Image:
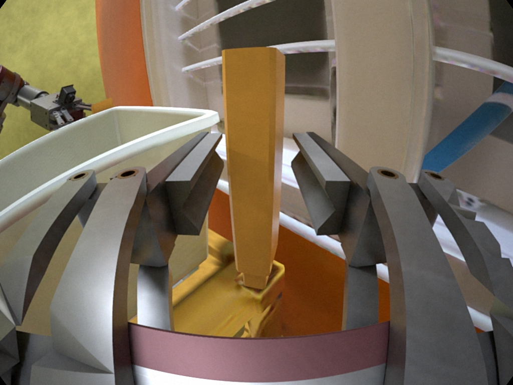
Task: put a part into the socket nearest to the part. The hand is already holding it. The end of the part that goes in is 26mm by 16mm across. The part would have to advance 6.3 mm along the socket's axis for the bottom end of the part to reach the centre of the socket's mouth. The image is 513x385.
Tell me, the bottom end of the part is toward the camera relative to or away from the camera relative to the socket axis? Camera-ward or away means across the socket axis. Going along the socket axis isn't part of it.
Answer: Toward
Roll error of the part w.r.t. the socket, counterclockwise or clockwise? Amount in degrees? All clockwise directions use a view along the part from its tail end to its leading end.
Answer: Counterclockwise, 26°
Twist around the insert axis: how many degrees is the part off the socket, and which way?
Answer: 26°, counterclockwise
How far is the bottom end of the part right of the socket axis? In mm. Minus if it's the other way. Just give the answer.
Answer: -1
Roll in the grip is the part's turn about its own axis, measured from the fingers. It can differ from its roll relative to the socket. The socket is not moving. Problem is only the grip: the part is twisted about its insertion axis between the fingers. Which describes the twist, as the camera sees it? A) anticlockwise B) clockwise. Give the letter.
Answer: B
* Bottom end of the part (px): (258, 274)
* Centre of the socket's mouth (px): (259, 273)
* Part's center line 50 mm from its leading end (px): (257, 220)
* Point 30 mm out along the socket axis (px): (256, 247)
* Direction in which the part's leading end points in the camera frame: [0.01, 0.87, 0.49]
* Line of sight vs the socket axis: 38°
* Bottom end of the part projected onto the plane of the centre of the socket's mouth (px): (258, 279)
